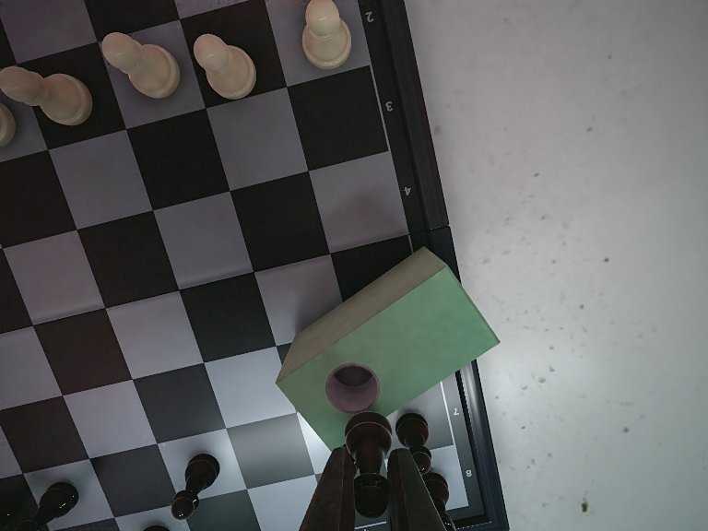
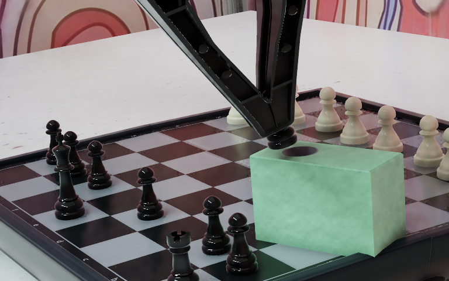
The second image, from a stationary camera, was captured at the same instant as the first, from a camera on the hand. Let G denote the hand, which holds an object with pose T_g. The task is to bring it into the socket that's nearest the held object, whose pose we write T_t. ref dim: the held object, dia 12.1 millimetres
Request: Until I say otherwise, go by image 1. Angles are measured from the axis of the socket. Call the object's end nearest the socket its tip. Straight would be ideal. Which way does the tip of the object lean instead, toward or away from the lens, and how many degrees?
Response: Toward the lens, 12°
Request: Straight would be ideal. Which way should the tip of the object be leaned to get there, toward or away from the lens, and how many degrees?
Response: Away from the lens, 12°
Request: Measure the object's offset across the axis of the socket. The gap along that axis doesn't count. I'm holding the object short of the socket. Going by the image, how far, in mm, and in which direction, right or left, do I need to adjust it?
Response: 3.8 mm, left
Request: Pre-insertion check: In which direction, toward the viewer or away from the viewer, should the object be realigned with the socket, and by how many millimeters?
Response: Toward the viewer, 8.3 mm
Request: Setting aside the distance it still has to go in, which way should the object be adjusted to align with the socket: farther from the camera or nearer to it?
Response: Nearer
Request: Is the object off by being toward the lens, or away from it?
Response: Away from the lens, 8.3 mm.
